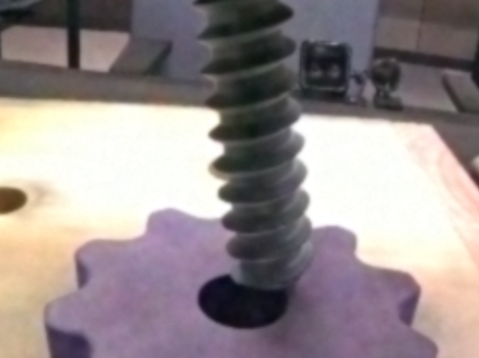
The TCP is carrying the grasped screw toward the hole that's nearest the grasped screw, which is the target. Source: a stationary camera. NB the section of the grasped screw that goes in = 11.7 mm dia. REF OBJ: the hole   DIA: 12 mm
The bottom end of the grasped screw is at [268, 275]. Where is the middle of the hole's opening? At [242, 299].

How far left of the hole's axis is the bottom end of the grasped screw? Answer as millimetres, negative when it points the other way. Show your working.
Bottom at [268, 275], hole at [242, 299]
Gap along the axis ≈ 1.8 mm
Pushed straight in, it lands at [267, 285]
Its miss has a component of 24.0 px right
Scale that way ≈ 7.33 px/mm
Offset = 24.0 / 7.33 = 3.3 mm
Final answer: -3.3
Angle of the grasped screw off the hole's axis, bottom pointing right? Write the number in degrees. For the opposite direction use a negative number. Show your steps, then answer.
Bottom at [268, 275]
30 mm back along its center line: [243, 59]
If it were straight, that would be at [291, 62]
The difference has a component of 48.6 px left
At about 8.53 px/mm, that's 48.6 / 8.53 = 5.7 mm
Its rear end leans asin(5.7 / 30) = 11° that way, so its bottom points right
Final answer: 11
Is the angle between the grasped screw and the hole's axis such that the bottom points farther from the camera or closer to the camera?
Closer
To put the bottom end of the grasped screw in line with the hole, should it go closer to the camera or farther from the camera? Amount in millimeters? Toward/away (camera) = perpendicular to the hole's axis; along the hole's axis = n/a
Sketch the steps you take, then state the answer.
Bottom at [268, 275], hole at [242, 299]
Gap along the axis ≈ 1.8 mm
Pushed straight in, it lands at [267, 285]
Its miss has a component of 15.8 px farther from the camera
Scale that way ≈ 4.4 px/mm
Offset = 15.8 / 4.4 = 3.6 mm
Final answer: 3.6 mm closer
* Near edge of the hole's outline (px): [239, 328]
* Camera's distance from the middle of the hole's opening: 8.3 cm
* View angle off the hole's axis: 52°
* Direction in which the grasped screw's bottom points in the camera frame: [0.08, 0.92, 0.39]
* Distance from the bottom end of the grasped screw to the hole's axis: 4.9 mm
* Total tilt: 11°
